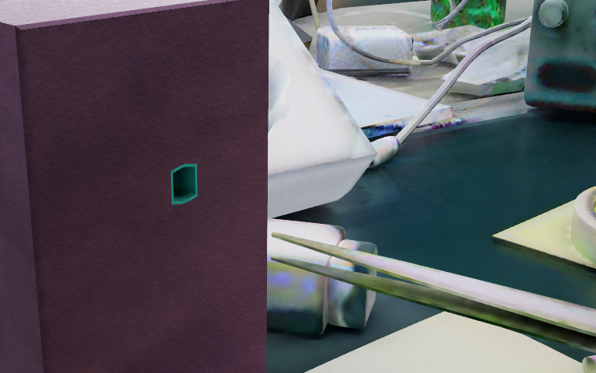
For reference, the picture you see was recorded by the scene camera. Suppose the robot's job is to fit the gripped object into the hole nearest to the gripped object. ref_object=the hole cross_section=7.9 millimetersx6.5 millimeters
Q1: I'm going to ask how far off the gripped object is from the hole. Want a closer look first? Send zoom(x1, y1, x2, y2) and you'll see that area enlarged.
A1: zoom(70, 23, 420, 373)
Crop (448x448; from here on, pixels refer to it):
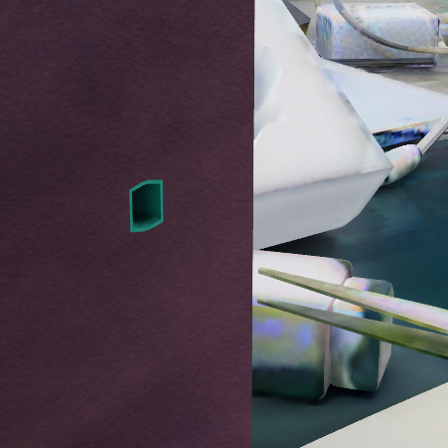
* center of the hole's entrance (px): [146, 205]
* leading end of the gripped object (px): [258, 284]
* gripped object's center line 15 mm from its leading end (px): [340, 306]
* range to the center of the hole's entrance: 21.3 cm
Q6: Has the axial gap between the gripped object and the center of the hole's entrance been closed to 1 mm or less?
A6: no
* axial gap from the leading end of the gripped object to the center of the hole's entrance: 25.3 mm
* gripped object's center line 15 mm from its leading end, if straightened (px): [326, 311]
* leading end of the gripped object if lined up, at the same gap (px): [248, 243]
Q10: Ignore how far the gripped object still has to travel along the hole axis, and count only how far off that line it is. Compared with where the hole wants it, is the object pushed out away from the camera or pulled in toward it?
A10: Pushed out
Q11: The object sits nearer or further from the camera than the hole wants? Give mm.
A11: Further, 6.1 mm.
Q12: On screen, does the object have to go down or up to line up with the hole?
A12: Up
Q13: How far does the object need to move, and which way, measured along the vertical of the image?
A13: 5.7 mm toward the top
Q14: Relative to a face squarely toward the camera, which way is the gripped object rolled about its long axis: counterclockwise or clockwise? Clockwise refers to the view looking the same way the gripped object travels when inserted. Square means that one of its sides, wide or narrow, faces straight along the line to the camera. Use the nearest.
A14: counterclockwise
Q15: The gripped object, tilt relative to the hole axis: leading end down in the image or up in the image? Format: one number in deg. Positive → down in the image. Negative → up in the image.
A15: 6
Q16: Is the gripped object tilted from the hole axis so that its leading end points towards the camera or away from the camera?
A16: towards
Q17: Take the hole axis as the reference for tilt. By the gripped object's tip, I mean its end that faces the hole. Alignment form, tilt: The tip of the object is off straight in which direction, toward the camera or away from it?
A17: The tip is off straight by 14° toward the camera.
